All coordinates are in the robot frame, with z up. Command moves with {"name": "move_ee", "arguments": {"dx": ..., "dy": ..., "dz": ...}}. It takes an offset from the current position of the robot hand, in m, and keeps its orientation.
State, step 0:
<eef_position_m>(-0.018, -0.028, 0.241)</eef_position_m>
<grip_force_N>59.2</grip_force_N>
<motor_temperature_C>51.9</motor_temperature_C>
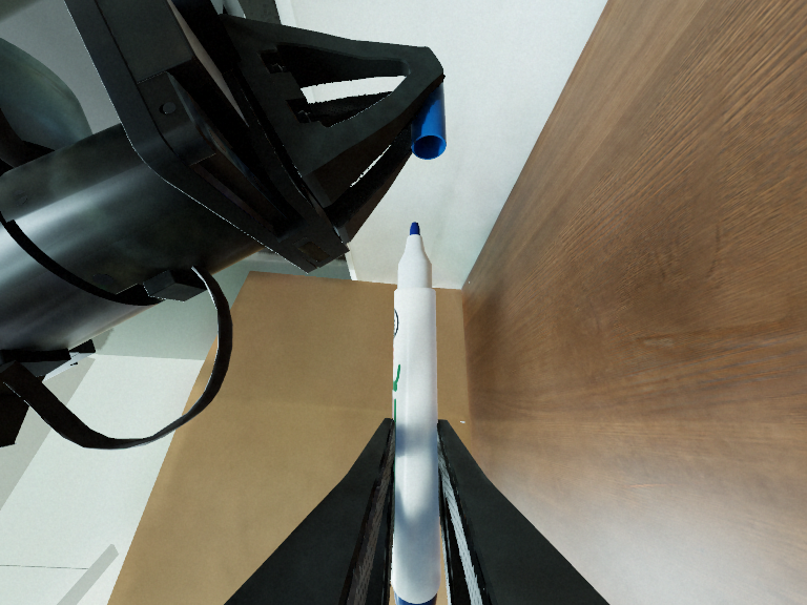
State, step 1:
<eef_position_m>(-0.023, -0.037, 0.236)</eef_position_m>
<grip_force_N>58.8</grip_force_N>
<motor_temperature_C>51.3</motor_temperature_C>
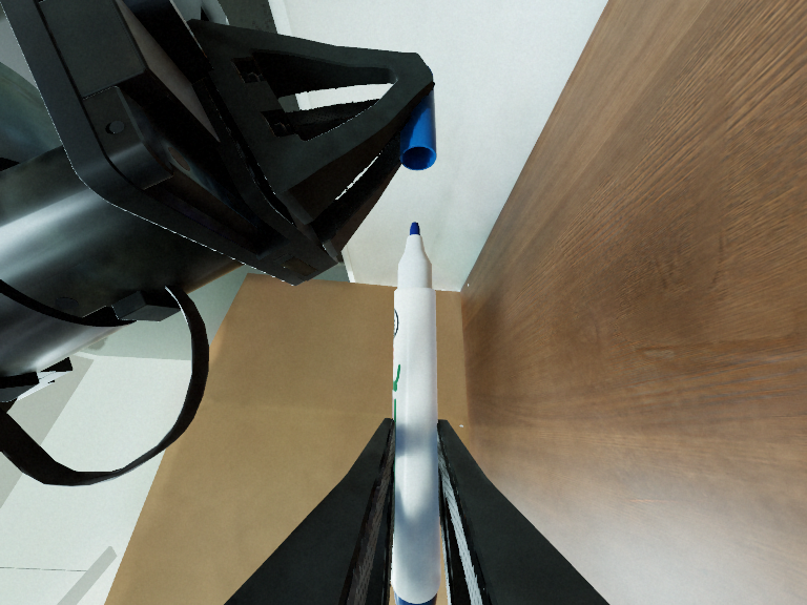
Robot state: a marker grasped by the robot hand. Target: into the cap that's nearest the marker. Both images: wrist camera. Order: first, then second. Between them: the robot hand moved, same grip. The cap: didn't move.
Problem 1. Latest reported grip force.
58.8 N
